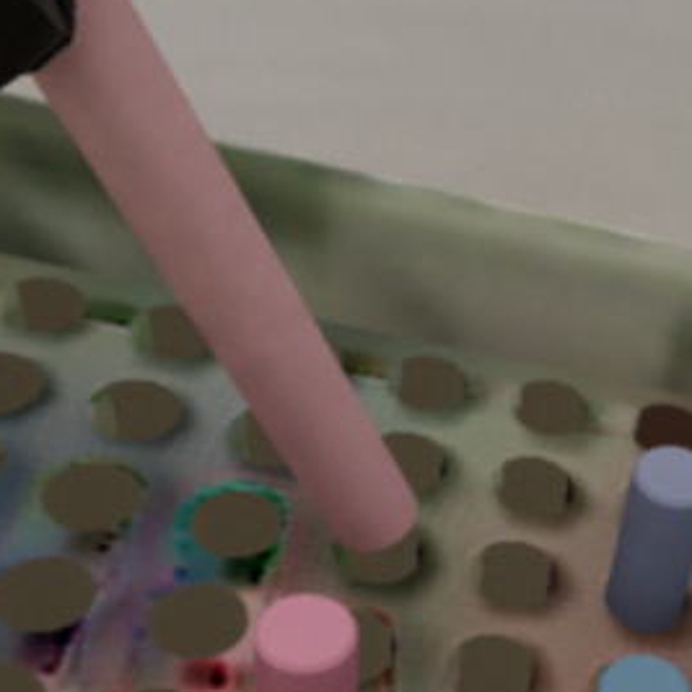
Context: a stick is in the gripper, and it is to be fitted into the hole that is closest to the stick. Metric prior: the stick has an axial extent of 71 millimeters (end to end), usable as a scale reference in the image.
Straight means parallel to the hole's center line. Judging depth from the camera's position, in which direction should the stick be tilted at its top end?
Away from the camera's position
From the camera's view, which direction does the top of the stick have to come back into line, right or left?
Right
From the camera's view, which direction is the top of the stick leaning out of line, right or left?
Left
